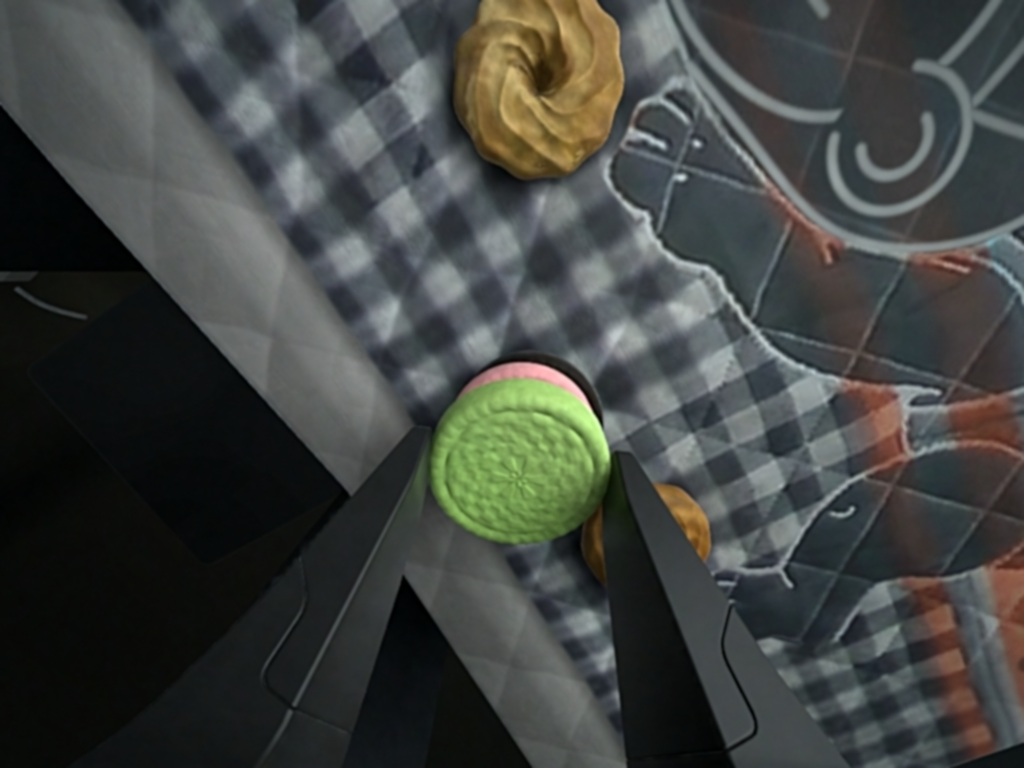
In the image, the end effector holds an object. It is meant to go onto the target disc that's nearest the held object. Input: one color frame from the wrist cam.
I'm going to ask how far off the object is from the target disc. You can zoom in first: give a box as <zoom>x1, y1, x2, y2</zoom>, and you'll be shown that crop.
<zoom>390, 300, 650, 560</zoom>
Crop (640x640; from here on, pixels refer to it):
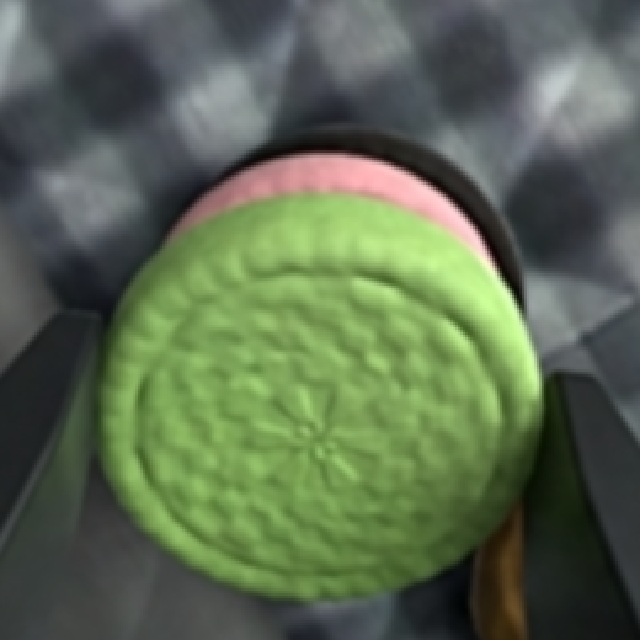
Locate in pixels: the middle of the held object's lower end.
(316, 377)
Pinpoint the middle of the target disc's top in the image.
(322, 361)
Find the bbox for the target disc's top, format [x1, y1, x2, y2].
[137, 181, 509, 523]
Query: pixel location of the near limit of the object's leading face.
(317, 186)
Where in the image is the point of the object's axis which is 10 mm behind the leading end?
(316, 439)
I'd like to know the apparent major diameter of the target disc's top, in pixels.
371 px
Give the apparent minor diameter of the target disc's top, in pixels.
341 px
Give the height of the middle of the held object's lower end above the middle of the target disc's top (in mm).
3 mm
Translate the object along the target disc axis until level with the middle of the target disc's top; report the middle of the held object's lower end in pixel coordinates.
(316, 363)
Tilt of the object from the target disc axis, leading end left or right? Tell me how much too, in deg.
0°
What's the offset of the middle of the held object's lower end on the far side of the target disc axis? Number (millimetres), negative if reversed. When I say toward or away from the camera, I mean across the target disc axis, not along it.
0
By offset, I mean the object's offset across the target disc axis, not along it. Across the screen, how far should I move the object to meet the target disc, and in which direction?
1 mm to the right
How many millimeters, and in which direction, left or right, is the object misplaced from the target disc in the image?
1 mm, left
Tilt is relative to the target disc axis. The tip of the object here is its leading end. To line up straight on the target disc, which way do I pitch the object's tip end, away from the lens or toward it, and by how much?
Away from the lens, 8°
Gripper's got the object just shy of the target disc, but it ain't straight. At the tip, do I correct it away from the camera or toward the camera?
Away
